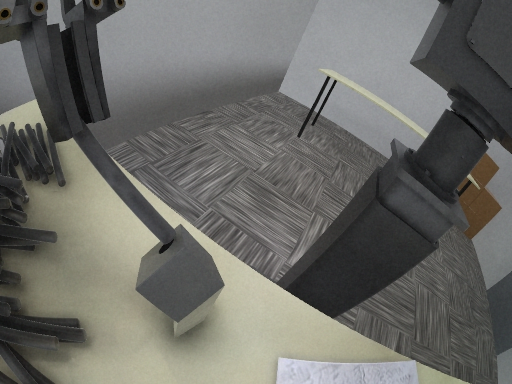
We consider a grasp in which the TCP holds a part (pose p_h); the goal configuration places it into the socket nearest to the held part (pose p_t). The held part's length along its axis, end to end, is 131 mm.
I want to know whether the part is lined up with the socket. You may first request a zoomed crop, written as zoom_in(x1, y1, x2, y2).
zoom_in(100, 180, 200, 280)
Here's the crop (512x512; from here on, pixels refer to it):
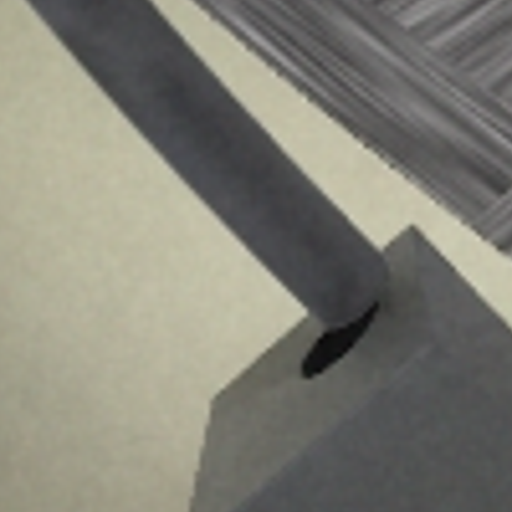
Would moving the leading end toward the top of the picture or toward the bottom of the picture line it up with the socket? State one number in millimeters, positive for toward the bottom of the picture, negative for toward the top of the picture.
5.3
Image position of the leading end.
(364, 301)
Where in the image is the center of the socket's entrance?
(338, 337)
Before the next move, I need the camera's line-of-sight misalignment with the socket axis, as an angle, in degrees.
74°
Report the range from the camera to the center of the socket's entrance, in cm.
14.5 cm
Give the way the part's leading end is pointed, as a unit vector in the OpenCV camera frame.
[0.60, 0.74, 0.30]
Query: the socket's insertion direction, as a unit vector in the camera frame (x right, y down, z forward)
[0.56, 0.75, 0.35]
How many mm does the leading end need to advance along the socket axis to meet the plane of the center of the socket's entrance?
1.6 mm
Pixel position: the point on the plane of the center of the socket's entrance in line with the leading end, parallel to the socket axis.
(374, 311)
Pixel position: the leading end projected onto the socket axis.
(329, 328)
